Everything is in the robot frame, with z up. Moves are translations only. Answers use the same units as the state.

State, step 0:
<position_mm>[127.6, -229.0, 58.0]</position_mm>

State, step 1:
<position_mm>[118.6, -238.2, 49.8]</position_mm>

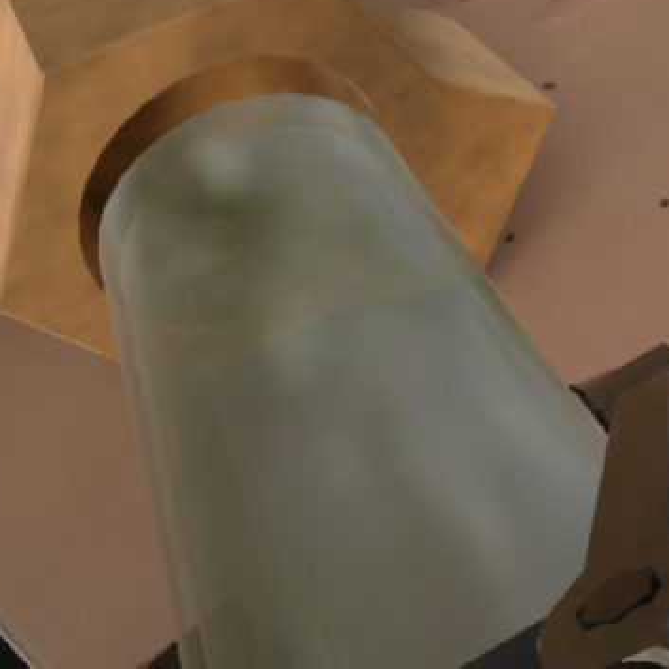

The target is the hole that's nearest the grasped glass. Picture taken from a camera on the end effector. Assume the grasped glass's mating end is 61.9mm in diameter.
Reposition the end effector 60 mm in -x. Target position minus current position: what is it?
[-60.0, 0.0, 0.0]
